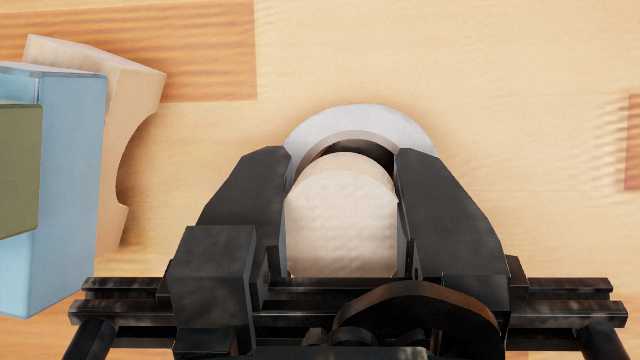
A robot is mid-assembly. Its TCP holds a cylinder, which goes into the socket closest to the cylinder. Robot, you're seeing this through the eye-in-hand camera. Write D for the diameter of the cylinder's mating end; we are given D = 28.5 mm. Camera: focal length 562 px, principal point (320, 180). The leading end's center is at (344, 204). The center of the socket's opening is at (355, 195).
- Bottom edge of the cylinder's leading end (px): (344, 255)
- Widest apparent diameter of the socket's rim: 113 px
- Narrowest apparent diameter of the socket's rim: 109 px
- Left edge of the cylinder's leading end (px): (291, 203)
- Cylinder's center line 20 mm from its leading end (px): (341, 221)
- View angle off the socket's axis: 11 degrees

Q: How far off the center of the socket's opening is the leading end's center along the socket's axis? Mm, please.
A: Can't tell exactly from nearly end-on: probably 0 to 9 mm. A look from the side would settle it.
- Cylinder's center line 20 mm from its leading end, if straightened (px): (333, 220)
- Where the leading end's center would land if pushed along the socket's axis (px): (345, 203)

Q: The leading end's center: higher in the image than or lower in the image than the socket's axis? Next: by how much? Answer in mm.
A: 2 mm lower

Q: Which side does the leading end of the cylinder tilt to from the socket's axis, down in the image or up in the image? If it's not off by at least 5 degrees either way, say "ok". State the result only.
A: ok

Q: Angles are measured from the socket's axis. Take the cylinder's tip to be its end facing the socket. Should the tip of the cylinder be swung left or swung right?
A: It should be swung right.
